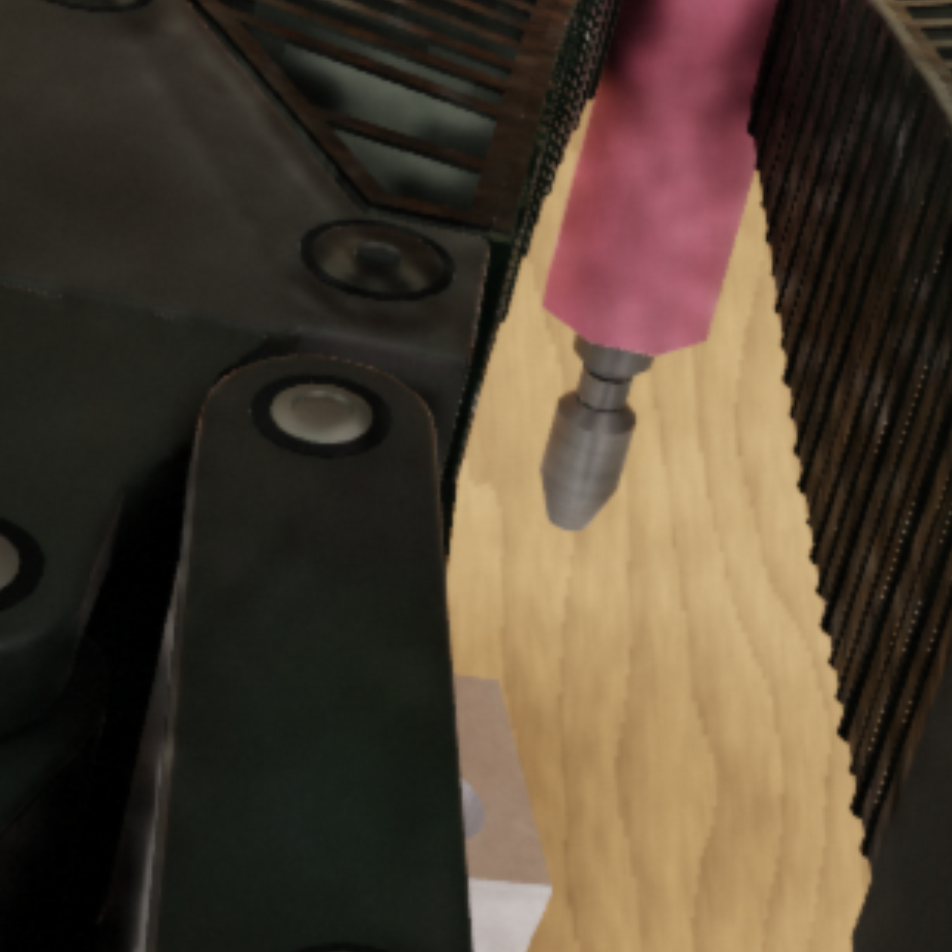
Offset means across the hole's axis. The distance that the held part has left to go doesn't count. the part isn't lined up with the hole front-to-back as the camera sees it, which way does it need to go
back, away from the camera
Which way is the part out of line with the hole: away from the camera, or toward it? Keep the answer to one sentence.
It is out of line toward the camera.
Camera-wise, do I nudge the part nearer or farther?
farther
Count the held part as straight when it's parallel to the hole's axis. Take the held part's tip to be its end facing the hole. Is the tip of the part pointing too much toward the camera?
No
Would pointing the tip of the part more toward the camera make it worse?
No
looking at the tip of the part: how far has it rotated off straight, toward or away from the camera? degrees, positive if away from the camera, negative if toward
+2°
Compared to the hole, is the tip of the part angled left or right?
Right.
